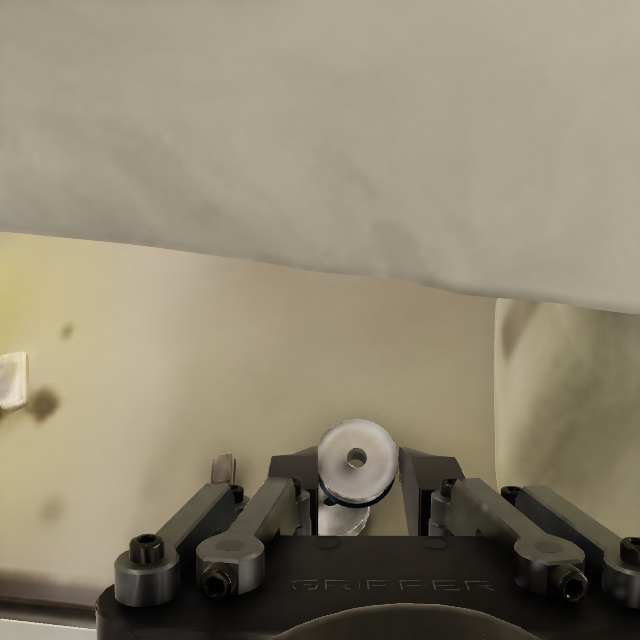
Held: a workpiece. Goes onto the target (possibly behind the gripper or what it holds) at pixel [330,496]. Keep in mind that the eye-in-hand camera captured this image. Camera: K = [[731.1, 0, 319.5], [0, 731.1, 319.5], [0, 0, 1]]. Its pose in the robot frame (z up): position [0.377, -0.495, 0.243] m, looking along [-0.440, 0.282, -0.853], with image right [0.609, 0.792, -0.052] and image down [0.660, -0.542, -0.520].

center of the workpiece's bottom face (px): [355, 469]
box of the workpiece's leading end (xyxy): [315, 431, 395, 508]
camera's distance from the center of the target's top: 24.3 cm
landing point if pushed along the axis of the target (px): [355, 475]
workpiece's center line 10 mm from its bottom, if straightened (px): [355, 457]
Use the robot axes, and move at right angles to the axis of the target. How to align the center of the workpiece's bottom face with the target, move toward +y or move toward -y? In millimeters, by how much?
10.7 mm -y
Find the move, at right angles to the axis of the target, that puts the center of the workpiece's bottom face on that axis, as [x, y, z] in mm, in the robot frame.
[0.2, -10.7, 0.0]
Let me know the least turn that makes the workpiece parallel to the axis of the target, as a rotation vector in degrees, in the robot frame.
[2, -3, 0]
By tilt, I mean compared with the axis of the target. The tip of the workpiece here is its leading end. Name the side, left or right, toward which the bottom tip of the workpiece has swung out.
left
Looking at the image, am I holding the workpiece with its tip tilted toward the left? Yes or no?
Yes
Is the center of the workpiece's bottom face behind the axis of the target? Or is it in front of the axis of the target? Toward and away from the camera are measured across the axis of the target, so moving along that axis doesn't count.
behind
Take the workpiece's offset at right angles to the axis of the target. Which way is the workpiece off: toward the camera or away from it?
Away from the camera, 6.2 mm.
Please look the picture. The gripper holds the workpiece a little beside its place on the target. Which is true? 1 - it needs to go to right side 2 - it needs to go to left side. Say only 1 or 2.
2
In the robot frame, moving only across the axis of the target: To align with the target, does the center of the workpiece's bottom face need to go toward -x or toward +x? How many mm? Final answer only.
0.2 mm +x
